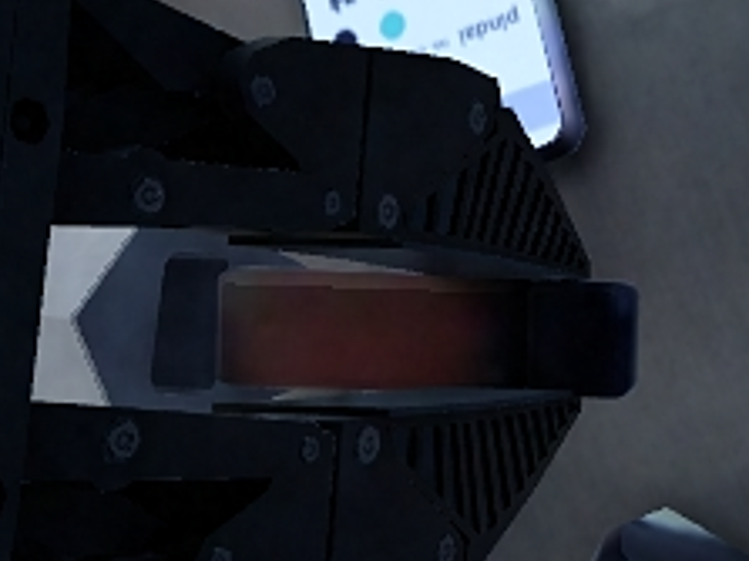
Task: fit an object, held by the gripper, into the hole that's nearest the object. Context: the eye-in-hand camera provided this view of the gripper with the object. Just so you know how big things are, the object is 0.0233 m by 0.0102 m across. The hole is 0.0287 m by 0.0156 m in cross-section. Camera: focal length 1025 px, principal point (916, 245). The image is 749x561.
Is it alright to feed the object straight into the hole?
Not yet. Swing the object's tail end 7.0° toward the camera, pivoting on its leading end. Turn it 7.2° clockwise, as seen from its tail end. Then guide it straight in.
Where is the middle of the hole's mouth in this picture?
(192, 323)
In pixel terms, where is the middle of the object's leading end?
(226, 325)
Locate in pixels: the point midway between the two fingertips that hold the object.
(516, 333)
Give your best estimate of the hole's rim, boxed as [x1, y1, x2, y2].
[150, 249, 230, 396]
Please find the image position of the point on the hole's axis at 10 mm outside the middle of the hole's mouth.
(236, 325)
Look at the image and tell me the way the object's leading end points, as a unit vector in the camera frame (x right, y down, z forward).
[-1.00, -0.03, 0.05]
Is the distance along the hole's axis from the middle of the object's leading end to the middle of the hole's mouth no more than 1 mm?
no
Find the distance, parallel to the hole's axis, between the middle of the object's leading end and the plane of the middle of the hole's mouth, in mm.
7.7 mm
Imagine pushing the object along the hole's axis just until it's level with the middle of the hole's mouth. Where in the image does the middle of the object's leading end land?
(192, 323)
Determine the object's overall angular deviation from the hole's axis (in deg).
7.0°
